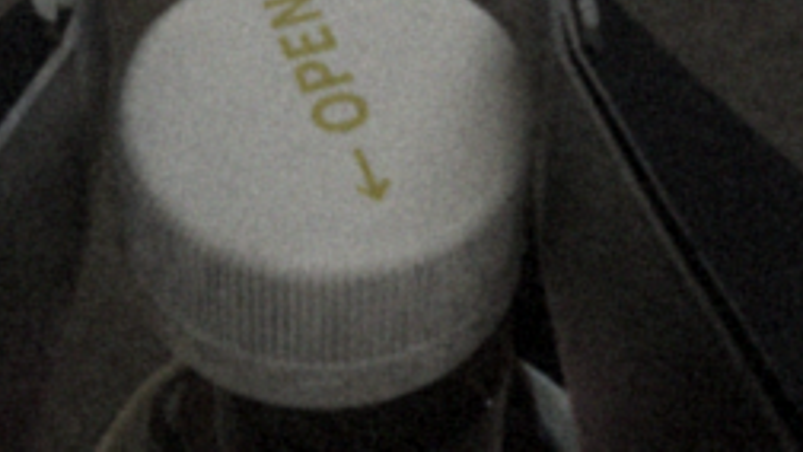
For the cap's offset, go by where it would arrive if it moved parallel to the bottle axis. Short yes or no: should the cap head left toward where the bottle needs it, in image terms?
No
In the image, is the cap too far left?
Yes
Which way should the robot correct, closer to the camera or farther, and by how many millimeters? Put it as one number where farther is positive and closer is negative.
+2.2 mm
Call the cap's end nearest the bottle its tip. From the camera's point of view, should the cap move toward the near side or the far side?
Toward the far side.
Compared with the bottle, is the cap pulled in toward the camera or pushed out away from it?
Pulled in
